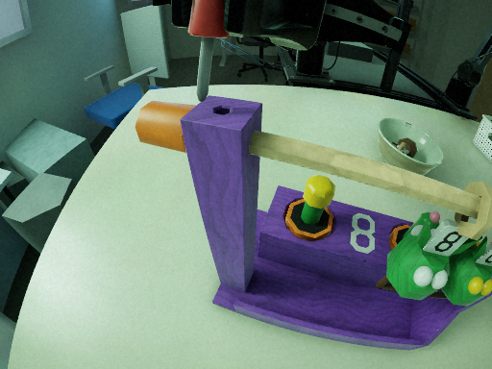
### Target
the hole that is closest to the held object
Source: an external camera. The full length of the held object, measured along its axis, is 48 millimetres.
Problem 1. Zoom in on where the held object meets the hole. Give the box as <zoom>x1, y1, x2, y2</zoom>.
<zoom>140, 10, 250, 120</zoom>
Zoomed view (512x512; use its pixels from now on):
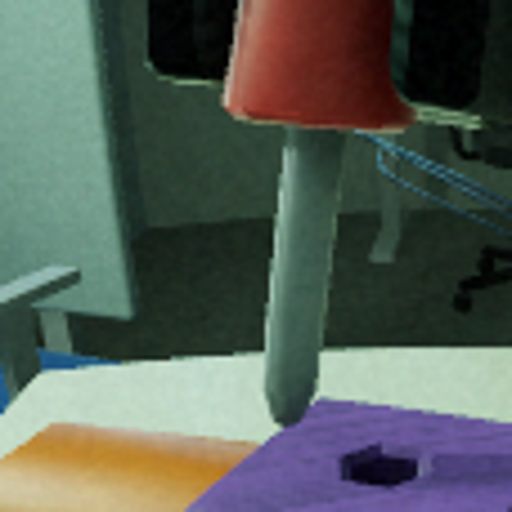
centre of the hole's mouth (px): (385, 464)
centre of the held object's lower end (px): (286, 423)
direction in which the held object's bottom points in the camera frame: [-0.16, 0.77, 0.62]
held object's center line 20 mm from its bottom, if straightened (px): (260, 180)
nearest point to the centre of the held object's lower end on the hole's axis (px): (383, 424)
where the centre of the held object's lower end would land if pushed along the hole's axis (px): (290, 462)
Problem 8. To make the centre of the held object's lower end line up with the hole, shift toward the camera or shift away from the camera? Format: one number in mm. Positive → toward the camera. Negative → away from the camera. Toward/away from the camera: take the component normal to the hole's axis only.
2.1
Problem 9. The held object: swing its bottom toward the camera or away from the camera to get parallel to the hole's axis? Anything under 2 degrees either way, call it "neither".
away
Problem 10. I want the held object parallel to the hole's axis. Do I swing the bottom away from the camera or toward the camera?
away
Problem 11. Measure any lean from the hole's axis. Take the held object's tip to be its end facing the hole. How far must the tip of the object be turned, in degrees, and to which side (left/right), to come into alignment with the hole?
10.4 degrees, right
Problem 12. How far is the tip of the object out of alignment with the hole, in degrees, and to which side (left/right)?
10.4 degrees, left
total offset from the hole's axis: 7.8 mm
